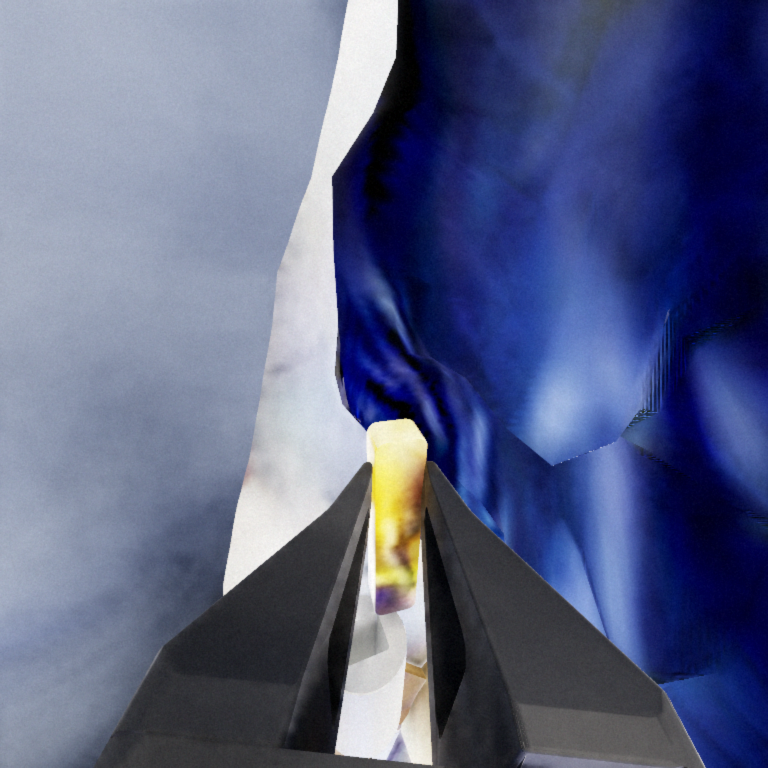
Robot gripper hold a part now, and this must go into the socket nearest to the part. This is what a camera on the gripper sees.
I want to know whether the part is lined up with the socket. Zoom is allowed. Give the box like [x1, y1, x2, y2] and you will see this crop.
[230, 410, 520, 700]
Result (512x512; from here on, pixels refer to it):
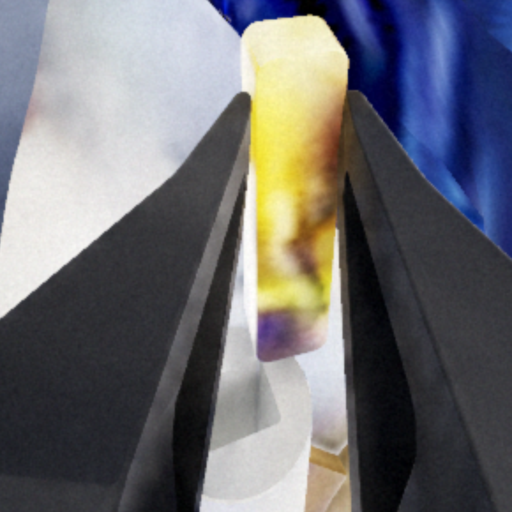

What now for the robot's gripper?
Twist the part 7 deg counterclockwise, as seen from its rear end. Shift the part 11.9 mm left and 6.4 mm toward the camera. Then slide it straight in.

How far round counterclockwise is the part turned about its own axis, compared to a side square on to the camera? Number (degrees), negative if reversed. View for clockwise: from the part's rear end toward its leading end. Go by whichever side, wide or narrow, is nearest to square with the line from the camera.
17

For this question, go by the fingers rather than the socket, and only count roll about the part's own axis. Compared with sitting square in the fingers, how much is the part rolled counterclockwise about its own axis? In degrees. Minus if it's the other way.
17

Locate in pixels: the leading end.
[284, 330]

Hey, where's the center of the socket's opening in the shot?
[234, 403]

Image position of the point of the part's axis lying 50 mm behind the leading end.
[289, 176]

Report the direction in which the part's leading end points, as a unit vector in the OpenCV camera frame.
[-0.01, 0.92, 0.40]

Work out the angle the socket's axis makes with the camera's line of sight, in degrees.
30 deg

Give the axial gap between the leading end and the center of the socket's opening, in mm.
18.0 mm

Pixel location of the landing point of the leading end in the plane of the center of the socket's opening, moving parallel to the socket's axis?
[282, 377]
